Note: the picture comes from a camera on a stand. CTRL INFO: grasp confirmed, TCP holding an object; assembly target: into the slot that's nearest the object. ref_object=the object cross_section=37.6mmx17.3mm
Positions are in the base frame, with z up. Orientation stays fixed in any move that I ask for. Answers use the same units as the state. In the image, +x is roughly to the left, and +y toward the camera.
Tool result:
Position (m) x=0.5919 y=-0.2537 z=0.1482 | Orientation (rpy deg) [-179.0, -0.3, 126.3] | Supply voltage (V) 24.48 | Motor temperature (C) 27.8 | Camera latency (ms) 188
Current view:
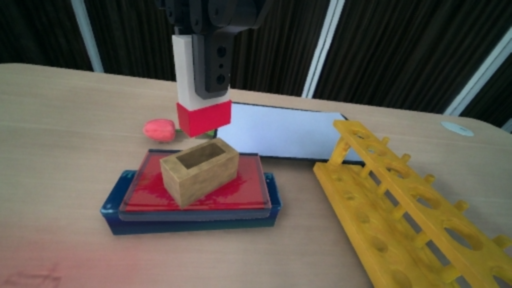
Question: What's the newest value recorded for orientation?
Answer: [-179.0, -0.3, 126.3]
